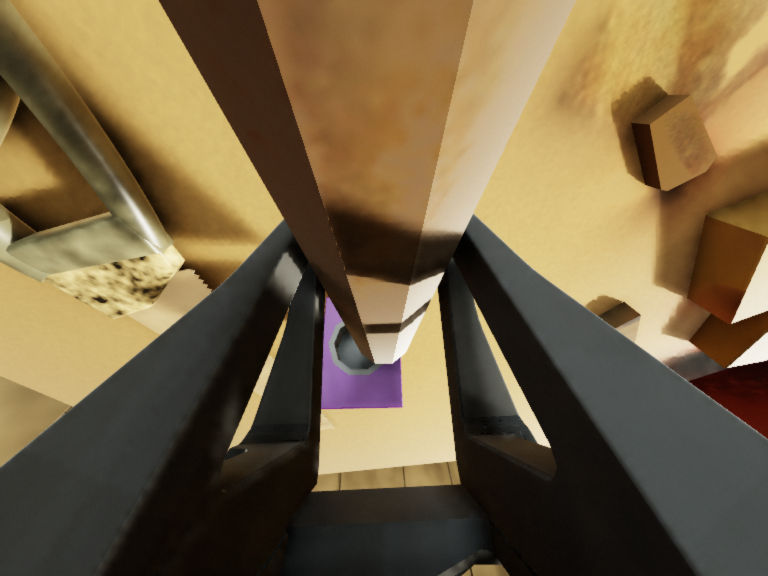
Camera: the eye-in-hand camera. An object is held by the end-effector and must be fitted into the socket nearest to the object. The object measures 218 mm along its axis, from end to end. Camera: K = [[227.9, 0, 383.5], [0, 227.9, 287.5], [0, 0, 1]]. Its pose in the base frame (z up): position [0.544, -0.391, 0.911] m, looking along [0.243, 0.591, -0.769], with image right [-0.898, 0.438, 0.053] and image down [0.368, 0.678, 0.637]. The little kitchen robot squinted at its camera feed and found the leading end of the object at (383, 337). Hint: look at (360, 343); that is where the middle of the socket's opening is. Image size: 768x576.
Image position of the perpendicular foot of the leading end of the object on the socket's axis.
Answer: (359, 339)
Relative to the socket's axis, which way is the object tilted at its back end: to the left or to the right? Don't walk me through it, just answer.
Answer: left
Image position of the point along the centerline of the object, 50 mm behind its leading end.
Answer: (382, 314)
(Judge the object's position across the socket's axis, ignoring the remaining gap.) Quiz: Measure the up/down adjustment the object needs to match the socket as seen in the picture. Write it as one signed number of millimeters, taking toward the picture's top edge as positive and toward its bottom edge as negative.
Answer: -1 mm
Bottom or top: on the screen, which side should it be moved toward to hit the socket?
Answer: bottom
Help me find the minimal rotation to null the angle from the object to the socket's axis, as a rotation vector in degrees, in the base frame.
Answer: [-1, -1, -4]
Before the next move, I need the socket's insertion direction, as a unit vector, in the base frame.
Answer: [0.44, 0.78, -0.44]
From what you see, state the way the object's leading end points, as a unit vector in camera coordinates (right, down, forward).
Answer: [0.00, 0.42, 0.91]
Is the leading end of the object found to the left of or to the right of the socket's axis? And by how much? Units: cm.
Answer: right, 1.6 cm
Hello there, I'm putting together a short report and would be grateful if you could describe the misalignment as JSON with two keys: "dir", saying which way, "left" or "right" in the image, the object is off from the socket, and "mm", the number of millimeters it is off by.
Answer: {"dir": "right", "mm": 16}
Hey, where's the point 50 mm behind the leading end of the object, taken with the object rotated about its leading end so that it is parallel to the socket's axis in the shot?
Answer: (390, 315)
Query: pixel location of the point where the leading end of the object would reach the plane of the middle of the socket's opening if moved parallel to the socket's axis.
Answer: (381, 342)
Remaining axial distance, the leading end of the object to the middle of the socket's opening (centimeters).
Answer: Can't tell exactly from nearly end-on: about 0.1 to 2 cm. A look from the side would help.
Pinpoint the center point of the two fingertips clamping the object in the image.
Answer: (379, 213)
